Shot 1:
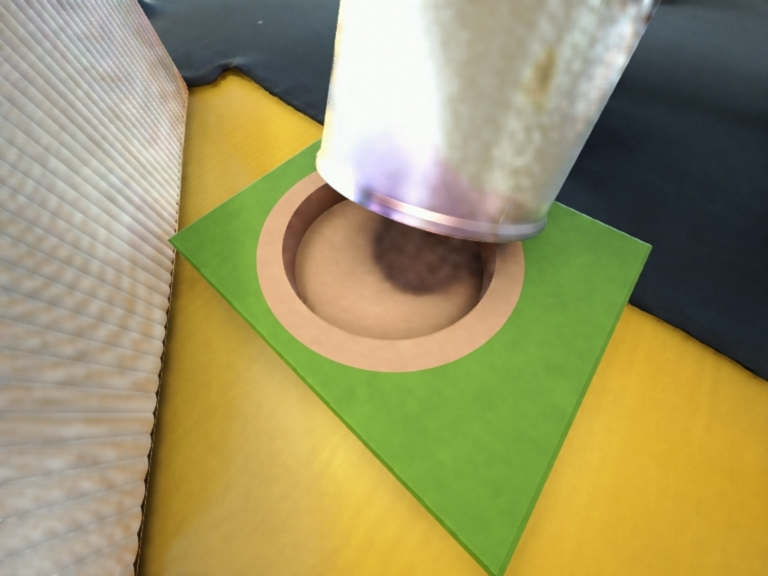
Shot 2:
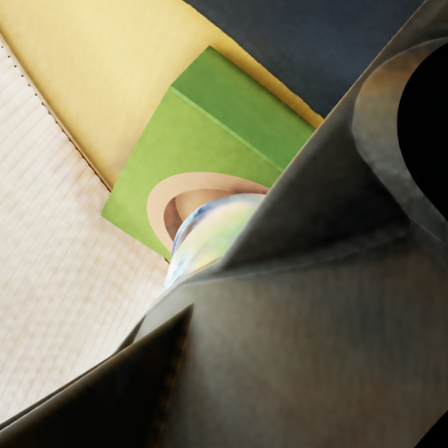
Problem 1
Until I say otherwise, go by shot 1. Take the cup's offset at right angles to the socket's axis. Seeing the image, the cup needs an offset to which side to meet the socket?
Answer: The left
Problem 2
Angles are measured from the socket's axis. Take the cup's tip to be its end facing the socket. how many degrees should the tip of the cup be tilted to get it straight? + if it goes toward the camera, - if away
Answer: -24°
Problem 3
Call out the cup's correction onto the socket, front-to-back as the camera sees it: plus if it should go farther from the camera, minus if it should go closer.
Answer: -9.2 mm
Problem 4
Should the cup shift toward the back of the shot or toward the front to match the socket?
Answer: Toward the front
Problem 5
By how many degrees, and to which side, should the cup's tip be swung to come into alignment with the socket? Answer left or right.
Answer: 11 degrees, right
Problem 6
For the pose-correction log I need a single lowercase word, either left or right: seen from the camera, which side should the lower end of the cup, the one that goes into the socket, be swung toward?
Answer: right
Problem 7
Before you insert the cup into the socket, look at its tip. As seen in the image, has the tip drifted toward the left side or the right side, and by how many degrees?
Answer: The left side, 11 degrees
